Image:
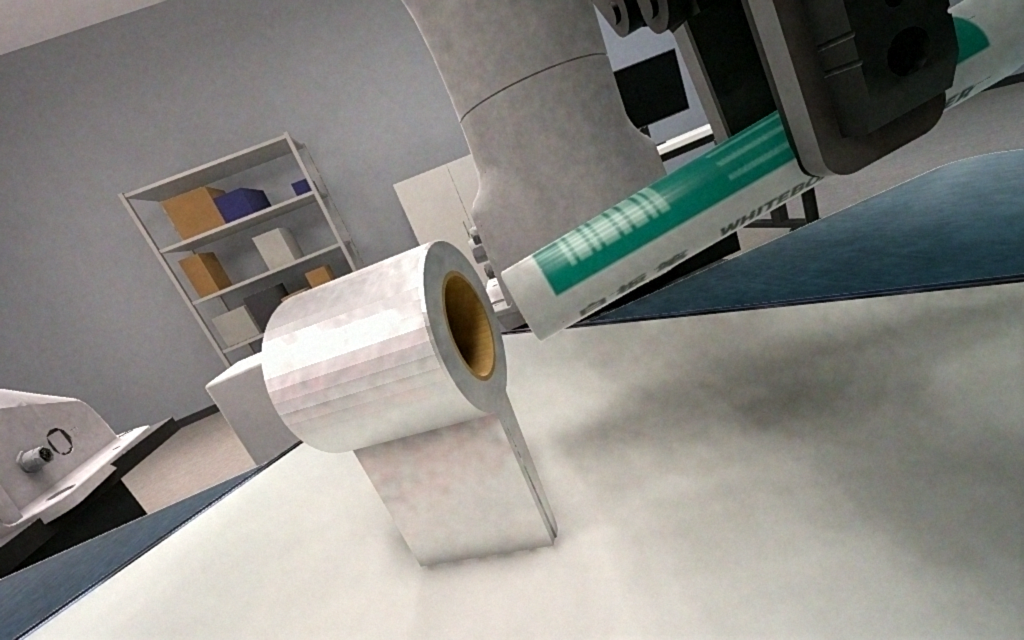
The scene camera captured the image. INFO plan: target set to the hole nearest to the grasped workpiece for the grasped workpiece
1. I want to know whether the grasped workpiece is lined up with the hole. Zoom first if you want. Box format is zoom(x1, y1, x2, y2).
zoom(320, 0, 860, 540)
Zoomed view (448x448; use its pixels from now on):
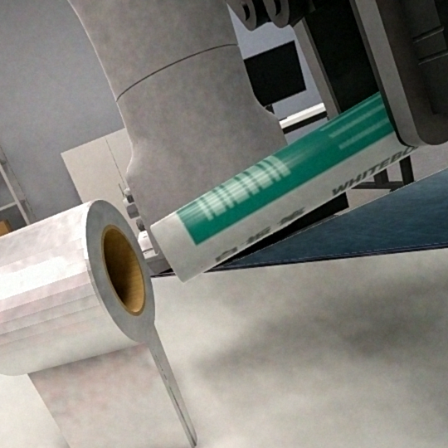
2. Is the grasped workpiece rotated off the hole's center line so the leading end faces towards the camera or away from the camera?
towards
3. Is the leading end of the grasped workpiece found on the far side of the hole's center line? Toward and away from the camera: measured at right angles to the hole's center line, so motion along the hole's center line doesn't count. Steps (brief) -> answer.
Leading end at (166, 255), hole at (125, 269)
Gap along the axis ≈ 7.1 mm
Pushed straight in, it lands at (141, 263)
Its miss has a component of 16.7 px away from the camera
Scale that way ≈ 1.38 px/mm
Offset = 16.7 / 1.38 = 12.1 mm
Final answer: yes
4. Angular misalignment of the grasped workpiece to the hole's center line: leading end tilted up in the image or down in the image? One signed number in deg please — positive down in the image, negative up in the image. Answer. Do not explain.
12
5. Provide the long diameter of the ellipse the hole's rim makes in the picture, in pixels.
87
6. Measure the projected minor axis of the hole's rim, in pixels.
31
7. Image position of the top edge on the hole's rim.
(112, 228)
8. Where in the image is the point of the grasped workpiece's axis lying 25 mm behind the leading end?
(252, 205)
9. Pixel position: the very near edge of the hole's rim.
(108, 275)
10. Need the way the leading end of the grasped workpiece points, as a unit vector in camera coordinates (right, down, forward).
[-0.86, 0.50, 0.08]
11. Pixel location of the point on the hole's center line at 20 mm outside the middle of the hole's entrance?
(209, 242)
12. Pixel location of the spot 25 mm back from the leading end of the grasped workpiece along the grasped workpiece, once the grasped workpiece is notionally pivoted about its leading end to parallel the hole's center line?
(263, 223)
